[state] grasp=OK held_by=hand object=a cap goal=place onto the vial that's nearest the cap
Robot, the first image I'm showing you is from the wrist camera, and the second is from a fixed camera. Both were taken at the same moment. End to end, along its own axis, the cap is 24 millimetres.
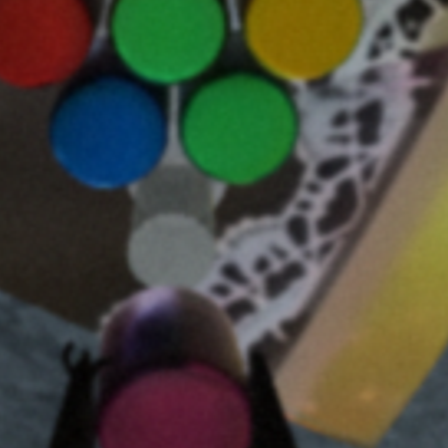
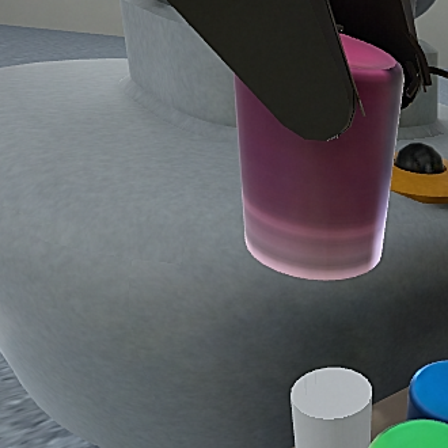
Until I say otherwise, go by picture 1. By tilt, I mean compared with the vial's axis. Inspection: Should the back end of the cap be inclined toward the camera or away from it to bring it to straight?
The back end should be inclined 6° away from the camera.

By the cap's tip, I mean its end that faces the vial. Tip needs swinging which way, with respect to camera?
Toward the camera.

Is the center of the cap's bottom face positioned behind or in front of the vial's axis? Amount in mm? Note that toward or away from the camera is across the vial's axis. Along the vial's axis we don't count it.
behind, 1.7 mm

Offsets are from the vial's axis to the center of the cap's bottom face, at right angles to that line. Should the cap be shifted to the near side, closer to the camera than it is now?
Yes

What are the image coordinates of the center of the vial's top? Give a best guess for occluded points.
(171, 253)

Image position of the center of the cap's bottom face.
(168, 349)

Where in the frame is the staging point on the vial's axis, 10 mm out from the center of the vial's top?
(170, 283)

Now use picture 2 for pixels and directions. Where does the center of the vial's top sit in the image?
(332, 391)

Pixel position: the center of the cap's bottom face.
(316, 244)

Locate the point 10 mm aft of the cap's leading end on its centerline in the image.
(319, 171)

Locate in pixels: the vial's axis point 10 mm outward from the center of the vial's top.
(331, 341)

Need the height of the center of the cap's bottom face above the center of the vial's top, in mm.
25.4 mm

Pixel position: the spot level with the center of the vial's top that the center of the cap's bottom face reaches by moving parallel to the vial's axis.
(322, 388)

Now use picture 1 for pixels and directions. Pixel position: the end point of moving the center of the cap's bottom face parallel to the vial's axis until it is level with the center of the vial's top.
(171, 264)
